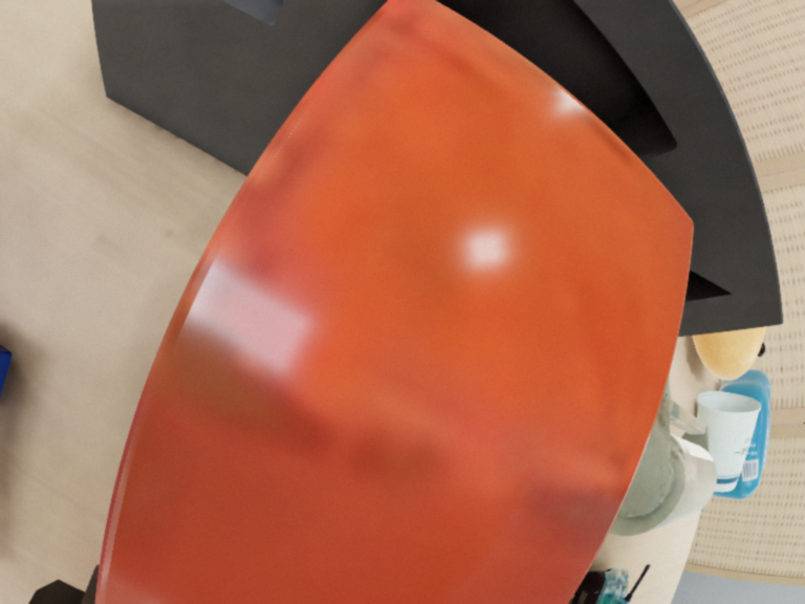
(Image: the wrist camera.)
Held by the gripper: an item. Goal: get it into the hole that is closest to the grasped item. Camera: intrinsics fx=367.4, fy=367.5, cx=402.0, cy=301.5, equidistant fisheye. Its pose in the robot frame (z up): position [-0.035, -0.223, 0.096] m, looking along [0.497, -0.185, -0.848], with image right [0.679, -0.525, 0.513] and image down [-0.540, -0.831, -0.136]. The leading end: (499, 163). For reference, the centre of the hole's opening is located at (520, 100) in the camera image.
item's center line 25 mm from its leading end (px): (415, 359)
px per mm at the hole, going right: 6.8
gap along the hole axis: 15 mm
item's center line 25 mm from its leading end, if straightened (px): (439, 363)
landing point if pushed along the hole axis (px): (516, 97)
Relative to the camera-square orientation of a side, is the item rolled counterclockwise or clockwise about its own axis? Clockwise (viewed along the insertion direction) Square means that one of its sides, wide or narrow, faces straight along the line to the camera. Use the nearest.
clockwise
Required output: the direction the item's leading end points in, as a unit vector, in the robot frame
[0.85, 0.49, 0.18]
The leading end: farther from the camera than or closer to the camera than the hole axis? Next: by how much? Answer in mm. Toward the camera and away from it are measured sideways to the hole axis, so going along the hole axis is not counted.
0 mm
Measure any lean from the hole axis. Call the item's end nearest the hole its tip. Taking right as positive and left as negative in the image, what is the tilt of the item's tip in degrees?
6°
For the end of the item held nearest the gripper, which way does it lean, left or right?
left
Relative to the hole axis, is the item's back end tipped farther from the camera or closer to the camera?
farther
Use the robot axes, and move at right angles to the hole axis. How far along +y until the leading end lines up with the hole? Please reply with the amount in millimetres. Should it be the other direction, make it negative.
-1
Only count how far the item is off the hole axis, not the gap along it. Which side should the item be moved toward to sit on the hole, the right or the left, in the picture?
right
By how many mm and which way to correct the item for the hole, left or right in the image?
1 mm right
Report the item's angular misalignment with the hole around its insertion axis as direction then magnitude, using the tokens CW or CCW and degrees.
CCW 11
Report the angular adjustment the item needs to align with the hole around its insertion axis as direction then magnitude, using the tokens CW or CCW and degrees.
CW 11
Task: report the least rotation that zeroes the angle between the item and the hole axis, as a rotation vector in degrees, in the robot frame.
[-5, 9, 0]
